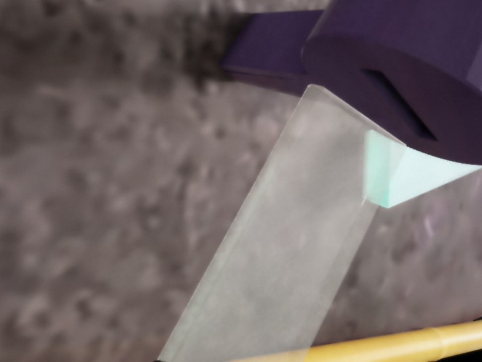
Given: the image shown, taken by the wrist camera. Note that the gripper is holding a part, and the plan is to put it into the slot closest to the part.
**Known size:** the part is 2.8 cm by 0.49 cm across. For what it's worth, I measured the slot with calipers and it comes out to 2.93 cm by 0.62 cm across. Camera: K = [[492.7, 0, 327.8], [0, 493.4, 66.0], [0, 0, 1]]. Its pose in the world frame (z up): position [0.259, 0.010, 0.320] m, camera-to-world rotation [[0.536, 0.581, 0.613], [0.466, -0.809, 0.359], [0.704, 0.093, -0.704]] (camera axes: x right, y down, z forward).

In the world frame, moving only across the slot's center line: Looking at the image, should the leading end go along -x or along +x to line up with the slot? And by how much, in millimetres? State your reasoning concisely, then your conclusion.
Move right ≈ 6.8 mm, along [0.65, 0.00, 0.76]
Move farther from the camera ≈ 5.0 mm, along [0.76, 0.00, -0.65]
x: 6.8 × 0.65 + 5.0 × 0.76 = 8.2 mm
Final answer: +x, 8.2 mm
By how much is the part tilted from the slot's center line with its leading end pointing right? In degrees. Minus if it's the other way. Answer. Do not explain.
0
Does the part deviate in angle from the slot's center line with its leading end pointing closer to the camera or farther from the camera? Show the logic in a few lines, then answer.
If it were straight, the part would be seen about 72° from end-on
It's seen about 81° from end-on
Its rear end leans 81 - 72 = 9° farther from the camera, so its leading end points closer to the camera
Final answer: closer
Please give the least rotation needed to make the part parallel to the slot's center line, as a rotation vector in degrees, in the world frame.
[-6, 0, -7]
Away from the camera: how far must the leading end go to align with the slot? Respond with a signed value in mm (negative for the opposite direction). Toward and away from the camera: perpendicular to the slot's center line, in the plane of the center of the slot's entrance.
5.0
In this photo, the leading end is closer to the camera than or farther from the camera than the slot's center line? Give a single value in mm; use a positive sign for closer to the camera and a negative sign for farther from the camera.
5.0
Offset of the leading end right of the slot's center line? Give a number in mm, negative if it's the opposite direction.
-6.8
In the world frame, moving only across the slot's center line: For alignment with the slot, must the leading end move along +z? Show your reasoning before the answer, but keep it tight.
Move right ≈ 6.8 mm, along [0.65, 0.00, 0.76]
Move farther from the camera ≈ 5.0 mm, along [0.76, 0.00, -0.65]
z: 6.8 × 0.76 + 5.0 × -0.65 = 1.9 mm
Final answer: yes
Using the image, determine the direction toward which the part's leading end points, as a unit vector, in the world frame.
[-0.12, 0.99, 0.10]
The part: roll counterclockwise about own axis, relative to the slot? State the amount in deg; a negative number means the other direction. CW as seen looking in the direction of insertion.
9
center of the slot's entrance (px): [401, 107]
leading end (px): [361, 115]
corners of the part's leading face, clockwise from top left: [308, 82], [322, 85], [409, 146], [394, 141]
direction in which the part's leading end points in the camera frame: [0.47, -0.86, 0.21]
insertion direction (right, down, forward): [0.47, -0.81, 0.36]
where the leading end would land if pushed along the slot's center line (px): [377, 85]
